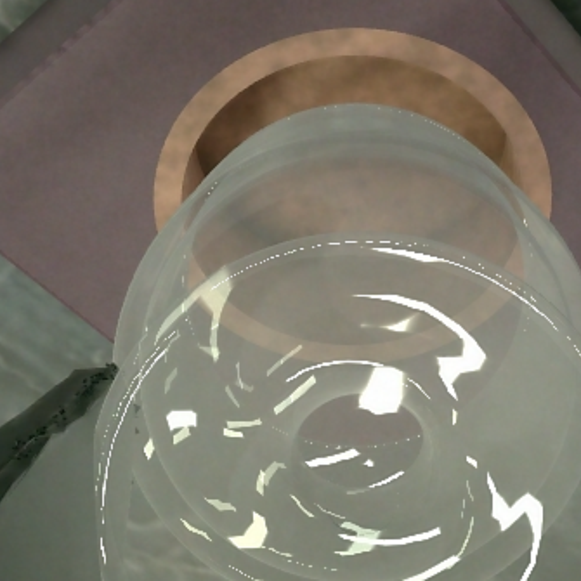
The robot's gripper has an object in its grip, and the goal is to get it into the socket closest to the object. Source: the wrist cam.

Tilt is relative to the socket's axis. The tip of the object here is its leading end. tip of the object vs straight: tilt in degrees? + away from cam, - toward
+24.3°
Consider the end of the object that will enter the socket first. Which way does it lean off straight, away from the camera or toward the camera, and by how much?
Away from the camera, 24.3°
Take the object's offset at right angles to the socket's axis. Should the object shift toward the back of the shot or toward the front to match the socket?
Toward the front
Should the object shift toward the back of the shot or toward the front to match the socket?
Toward the front
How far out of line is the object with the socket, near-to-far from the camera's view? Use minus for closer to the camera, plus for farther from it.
+0.8 mm
